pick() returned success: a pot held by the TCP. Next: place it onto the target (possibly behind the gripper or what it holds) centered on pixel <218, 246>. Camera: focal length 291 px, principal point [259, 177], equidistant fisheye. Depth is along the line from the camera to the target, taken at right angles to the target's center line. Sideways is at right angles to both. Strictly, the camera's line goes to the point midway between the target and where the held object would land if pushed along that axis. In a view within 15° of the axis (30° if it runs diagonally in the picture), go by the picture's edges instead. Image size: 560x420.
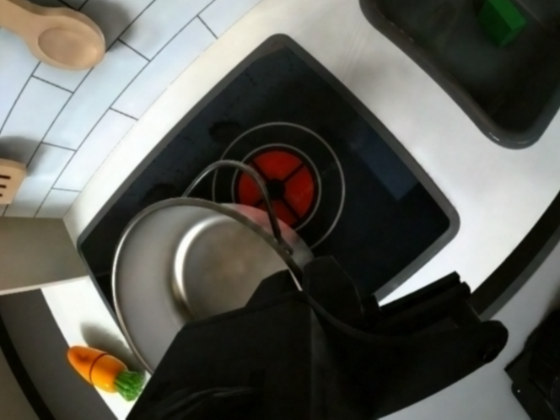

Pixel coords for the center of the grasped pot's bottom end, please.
[241, 289]
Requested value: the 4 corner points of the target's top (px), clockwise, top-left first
[279, 39], [453, 223], [178, 403], [79, 246]
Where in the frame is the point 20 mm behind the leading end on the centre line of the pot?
[226, 301]
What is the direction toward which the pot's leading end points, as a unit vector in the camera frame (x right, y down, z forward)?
[0.38, 0.00, 0.92]
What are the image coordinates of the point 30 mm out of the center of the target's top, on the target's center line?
[197, 252]
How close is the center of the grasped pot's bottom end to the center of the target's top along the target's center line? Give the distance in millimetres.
18 mm
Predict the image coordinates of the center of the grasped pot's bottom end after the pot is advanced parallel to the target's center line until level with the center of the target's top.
[251, 282]
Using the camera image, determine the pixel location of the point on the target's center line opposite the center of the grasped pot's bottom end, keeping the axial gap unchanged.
[206, 250]
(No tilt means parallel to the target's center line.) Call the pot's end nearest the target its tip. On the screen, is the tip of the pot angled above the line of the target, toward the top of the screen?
Yes
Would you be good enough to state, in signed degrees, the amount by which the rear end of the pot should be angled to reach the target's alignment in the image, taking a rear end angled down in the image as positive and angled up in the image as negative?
-3°
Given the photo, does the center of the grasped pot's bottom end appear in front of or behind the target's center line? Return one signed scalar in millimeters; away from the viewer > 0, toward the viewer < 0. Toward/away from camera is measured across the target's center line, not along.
-11
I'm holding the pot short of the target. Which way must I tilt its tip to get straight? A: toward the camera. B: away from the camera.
B
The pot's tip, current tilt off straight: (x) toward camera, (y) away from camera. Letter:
x
